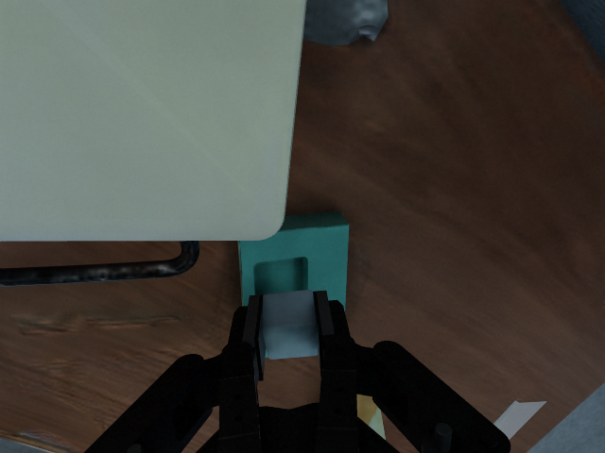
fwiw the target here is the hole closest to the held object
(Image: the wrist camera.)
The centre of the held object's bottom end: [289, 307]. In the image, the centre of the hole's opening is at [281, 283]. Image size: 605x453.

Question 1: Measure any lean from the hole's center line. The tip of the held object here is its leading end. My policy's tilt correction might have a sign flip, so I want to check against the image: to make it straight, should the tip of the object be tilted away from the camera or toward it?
The tip should be tilted away from the camera.
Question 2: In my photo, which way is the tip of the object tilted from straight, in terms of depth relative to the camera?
Toward the camera
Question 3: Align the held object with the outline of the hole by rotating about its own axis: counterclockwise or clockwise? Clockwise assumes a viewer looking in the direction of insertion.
clockwise
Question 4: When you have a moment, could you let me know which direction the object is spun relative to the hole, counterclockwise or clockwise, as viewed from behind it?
Counterclockwise
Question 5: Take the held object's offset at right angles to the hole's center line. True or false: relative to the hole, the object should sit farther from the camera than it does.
True
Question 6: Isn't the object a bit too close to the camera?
Yes
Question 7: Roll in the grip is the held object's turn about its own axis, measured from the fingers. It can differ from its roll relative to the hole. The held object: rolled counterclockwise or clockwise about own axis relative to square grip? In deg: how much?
1° counterclockwise
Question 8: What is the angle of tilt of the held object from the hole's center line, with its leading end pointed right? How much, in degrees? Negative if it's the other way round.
12
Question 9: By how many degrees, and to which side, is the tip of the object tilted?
12° to the right
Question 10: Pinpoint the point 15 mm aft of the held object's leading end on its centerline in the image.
[289, 331]
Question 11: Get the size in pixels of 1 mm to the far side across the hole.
1.5
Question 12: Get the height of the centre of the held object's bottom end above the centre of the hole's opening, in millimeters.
26.9
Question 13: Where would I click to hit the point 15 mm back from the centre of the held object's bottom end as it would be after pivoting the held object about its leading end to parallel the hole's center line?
[294, 325]
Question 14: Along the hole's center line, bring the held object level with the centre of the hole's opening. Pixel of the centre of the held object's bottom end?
[280, 279]
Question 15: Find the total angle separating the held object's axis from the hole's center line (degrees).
18
